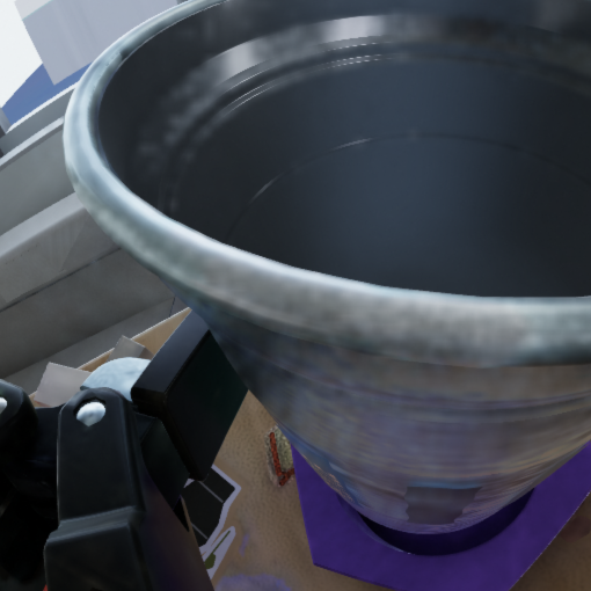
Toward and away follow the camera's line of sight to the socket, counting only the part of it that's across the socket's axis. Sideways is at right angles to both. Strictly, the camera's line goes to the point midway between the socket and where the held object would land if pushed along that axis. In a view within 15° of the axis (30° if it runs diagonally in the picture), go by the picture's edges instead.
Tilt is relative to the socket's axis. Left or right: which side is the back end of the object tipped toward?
Right
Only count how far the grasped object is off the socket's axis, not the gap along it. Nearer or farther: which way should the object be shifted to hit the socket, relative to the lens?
Nearer
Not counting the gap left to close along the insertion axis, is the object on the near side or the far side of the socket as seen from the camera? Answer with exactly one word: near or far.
far
